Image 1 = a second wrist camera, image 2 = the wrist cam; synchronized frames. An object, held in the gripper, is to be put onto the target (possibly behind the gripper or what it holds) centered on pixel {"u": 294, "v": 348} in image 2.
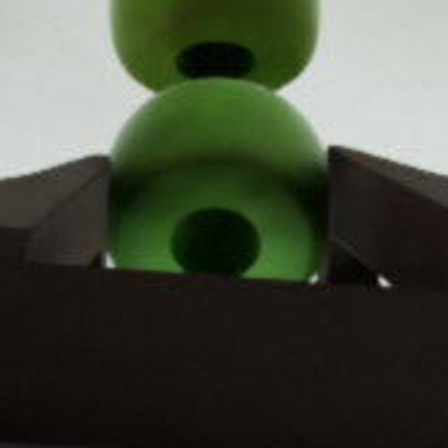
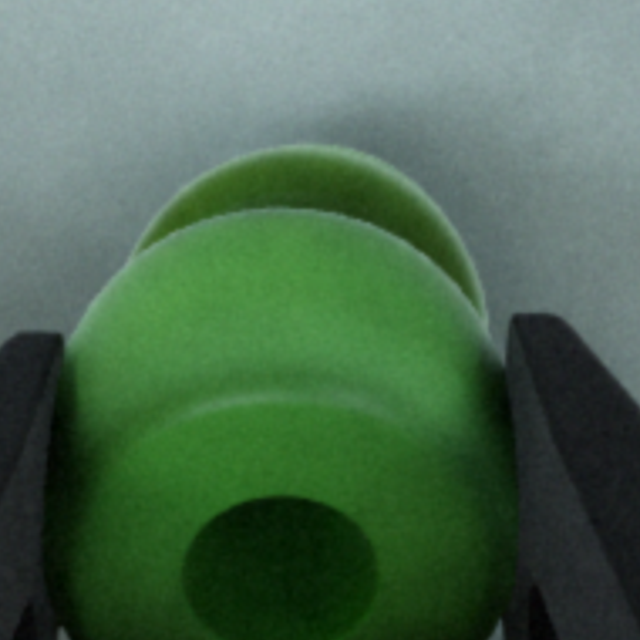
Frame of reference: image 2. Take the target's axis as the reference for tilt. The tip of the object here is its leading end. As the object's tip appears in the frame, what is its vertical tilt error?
Tip tilted up
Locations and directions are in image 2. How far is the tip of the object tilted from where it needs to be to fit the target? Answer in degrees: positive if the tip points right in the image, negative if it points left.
-3°
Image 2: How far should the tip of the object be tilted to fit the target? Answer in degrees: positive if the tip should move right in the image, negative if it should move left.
+3°
